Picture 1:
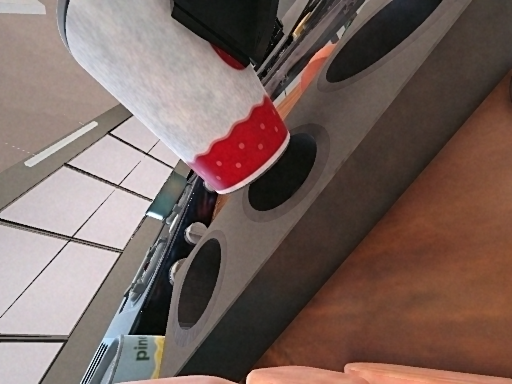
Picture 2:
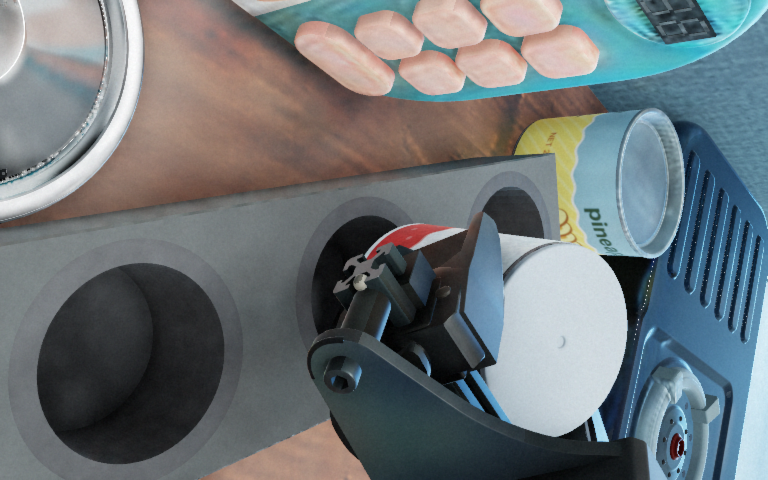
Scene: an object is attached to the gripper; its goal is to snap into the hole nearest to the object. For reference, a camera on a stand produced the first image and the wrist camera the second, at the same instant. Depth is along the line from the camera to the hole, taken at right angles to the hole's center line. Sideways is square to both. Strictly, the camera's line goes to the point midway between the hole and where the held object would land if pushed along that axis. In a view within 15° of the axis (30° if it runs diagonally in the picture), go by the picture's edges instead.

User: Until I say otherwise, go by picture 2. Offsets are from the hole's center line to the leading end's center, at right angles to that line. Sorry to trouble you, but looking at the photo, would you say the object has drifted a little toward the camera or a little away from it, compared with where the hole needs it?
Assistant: away
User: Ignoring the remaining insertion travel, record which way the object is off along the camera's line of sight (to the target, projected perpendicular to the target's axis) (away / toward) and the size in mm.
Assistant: Away, 4.5 mm
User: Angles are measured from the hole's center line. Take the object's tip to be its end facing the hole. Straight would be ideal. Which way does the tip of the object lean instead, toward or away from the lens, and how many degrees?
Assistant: Away from the lens, 14°
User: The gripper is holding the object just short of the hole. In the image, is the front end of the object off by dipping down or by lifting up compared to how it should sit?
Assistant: up
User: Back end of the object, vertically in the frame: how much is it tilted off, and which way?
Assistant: 6°, down
